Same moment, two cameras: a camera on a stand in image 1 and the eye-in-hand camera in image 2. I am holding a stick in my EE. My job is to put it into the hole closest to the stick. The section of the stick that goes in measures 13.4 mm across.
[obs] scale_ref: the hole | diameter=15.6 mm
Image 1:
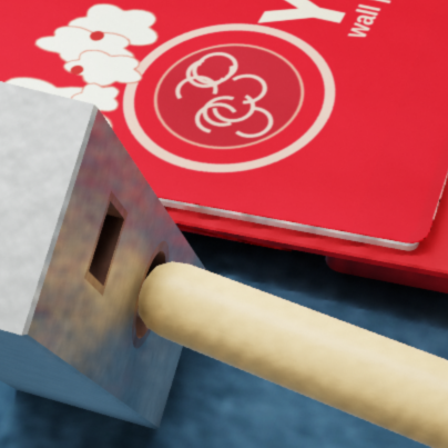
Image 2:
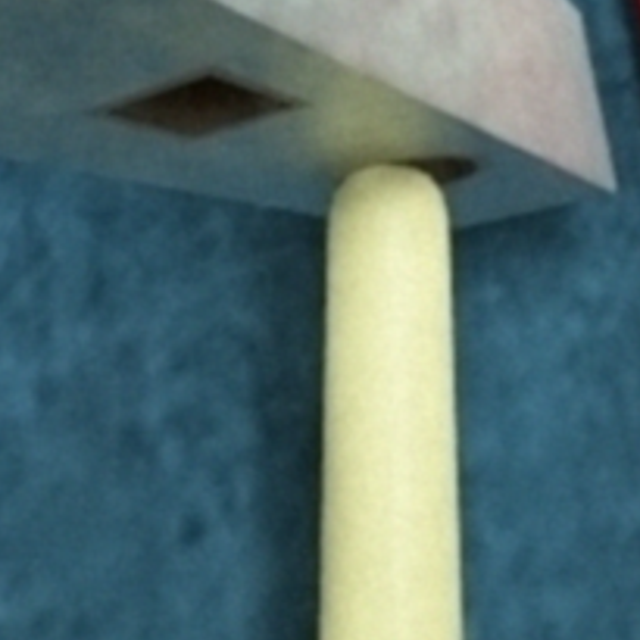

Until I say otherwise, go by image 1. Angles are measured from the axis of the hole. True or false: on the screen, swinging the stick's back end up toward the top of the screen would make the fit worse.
False
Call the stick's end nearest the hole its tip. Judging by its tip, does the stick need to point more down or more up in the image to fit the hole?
down
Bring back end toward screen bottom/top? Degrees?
Toward screen top, 6°
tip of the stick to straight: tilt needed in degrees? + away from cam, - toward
-4°
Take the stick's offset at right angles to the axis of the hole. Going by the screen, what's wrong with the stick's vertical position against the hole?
It's high
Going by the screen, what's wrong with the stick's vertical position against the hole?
It's high
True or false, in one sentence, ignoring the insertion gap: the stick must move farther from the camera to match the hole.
True, it must move farther from the camera.
